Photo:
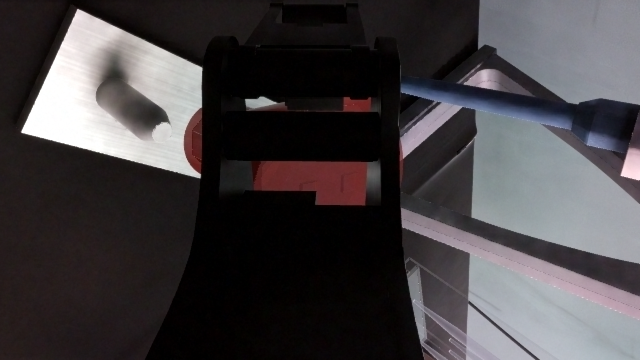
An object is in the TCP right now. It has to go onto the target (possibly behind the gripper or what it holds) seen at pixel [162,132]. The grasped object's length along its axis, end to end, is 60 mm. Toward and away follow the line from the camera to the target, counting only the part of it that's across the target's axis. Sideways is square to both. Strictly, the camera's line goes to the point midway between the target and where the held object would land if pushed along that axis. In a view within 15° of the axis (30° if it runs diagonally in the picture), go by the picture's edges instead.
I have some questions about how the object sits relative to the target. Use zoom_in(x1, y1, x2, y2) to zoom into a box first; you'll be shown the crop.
zoom_in(120, 50, 300, 230)
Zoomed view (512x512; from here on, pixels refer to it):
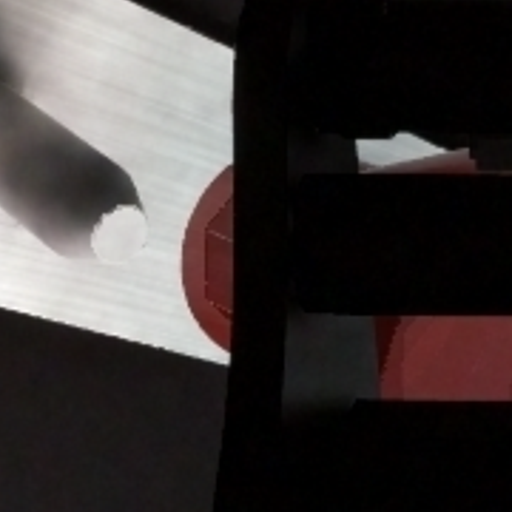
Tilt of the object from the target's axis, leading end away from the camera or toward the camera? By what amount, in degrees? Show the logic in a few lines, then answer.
Leading end at [283, 253]
30 mm back along its center line: [426, 315]
If it were straight, that would be at [445, 367]
The difference has a component of 39.4 px toward the camera
At about 5.98 px/mm, that's 39.4 / 5.98 = 6.6 mm
Its tail end leans asin(6.6 / 30) = 13° that way, so its leading end points away from the camera
So: Away, 13 deg
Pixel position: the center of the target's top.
[121, 235]
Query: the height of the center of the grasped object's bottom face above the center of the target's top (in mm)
24.9 mm
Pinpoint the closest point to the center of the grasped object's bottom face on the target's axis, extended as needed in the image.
[233, 320]
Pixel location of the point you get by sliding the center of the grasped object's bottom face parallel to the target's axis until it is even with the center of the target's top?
[168, 173]
